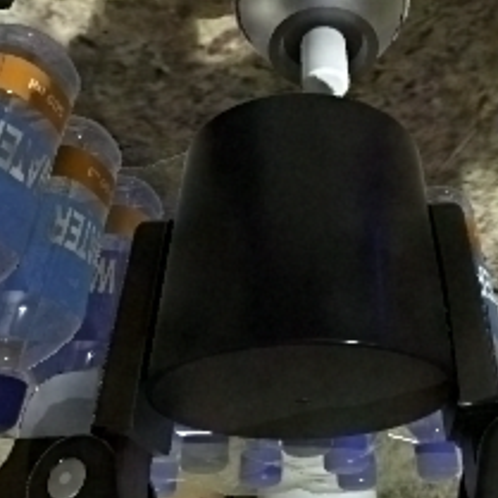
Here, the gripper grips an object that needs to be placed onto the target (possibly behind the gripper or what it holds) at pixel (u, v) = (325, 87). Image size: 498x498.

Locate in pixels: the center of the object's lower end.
(304, 173)
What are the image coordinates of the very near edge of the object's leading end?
(298, 91)
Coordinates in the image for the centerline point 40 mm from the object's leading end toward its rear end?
(304, 359)
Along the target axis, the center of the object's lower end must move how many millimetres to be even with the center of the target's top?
27 mm
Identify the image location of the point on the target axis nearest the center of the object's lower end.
(331, 175)
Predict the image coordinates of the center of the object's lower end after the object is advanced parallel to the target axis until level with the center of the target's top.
(302, 85)
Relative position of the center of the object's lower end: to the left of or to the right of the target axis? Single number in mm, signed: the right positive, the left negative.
-6
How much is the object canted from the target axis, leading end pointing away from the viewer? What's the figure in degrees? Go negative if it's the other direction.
+0.1
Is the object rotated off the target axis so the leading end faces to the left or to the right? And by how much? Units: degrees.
right, 0.8°
